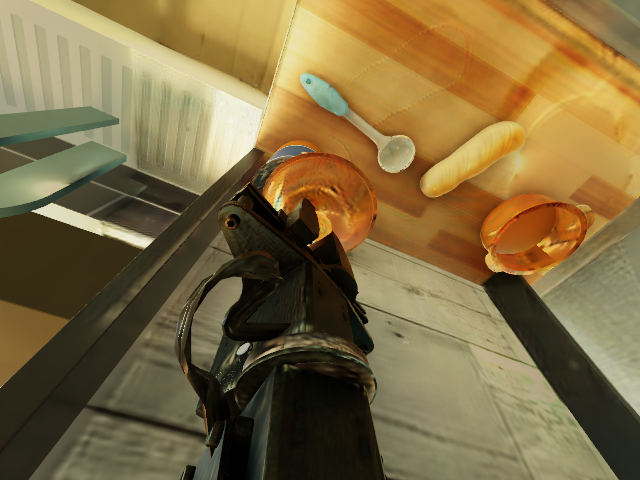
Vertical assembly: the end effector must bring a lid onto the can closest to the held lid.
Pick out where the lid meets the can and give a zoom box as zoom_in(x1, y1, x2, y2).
zoom_in(200, 90, 440, 330)
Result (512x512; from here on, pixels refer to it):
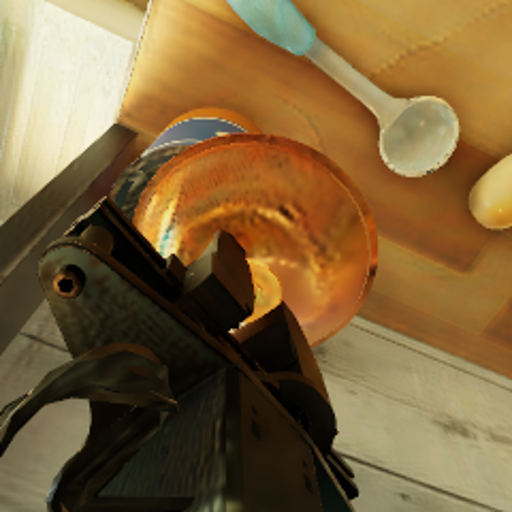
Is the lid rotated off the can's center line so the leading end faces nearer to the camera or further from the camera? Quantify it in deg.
nearer, 1°
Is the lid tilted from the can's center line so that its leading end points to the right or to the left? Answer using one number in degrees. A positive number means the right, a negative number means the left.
1
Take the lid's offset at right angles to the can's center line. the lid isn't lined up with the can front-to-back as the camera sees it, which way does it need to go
back, away from the camera
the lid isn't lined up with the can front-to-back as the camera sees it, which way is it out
forward, toward the camera
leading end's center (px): x=252, y=258
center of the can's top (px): x=190, y=234
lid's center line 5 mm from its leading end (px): x=251, y=265
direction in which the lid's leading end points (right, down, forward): [0.08, -0.54, 0.84]
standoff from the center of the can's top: 25.6 mm
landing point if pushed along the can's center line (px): x=256, y=230
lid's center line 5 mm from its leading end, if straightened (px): x=252, y=265
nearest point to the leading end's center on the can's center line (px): x=179, y=263
